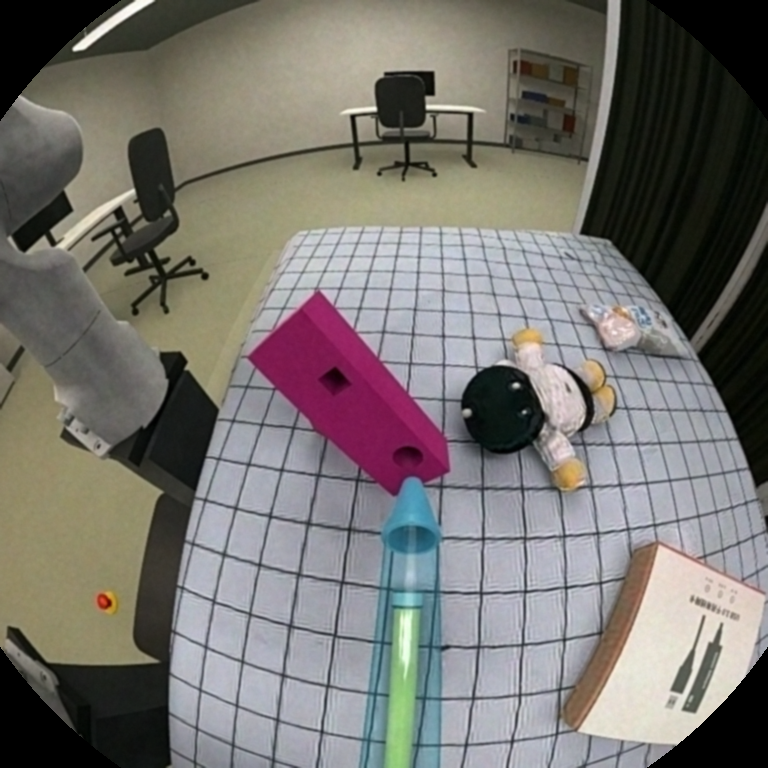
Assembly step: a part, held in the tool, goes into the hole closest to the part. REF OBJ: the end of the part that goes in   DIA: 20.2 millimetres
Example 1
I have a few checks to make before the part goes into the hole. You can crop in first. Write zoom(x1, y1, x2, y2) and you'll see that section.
zoom(330, 410, 500, 580)
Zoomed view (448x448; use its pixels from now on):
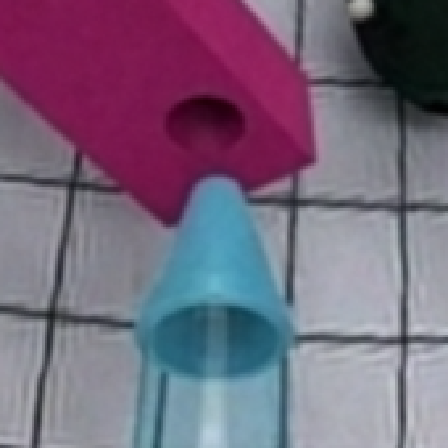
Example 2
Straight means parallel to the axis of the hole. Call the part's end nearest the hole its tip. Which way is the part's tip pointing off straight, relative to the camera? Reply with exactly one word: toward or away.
away
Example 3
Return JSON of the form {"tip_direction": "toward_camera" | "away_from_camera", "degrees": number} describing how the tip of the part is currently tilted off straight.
{"tip_direction": "away_from_camera", "degrees": 5}
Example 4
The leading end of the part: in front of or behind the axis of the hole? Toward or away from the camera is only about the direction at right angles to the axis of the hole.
Behind
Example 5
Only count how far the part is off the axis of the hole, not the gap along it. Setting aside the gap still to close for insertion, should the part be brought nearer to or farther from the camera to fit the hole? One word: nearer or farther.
nearer
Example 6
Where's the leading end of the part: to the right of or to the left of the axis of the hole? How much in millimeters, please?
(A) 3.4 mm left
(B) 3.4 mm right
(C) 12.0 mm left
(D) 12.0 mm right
B
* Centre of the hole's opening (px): (205, 125)
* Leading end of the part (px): (217, 190)
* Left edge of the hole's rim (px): (164, 124)
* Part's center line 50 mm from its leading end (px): (214, 357)
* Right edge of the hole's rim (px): (245, 125)
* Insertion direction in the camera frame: [0.08, -0.52, 0.85]
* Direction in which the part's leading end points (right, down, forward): [0.08, -0.44, 0.89]
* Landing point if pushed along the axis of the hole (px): (218, 134)
